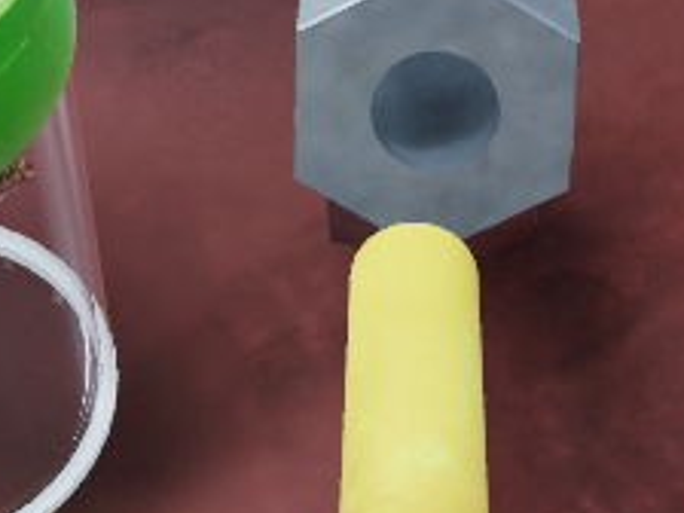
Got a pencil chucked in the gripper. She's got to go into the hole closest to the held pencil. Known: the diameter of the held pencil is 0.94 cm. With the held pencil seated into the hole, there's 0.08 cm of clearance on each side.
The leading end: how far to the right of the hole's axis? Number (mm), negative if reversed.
-1.5
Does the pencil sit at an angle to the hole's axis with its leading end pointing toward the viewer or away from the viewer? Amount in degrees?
1 degree toward
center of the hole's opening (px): [435, 112]
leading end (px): [414, 280]
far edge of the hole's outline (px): [434, 171]
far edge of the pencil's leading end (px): [413, 335]
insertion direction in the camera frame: [0.00, -0.48, 0.88]
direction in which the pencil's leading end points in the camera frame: [-0.01, -0.50, 0.87]
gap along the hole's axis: 32.2 mm
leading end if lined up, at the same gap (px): [434, 279]
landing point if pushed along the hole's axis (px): [417, 112]
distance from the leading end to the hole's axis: 1.5 mm
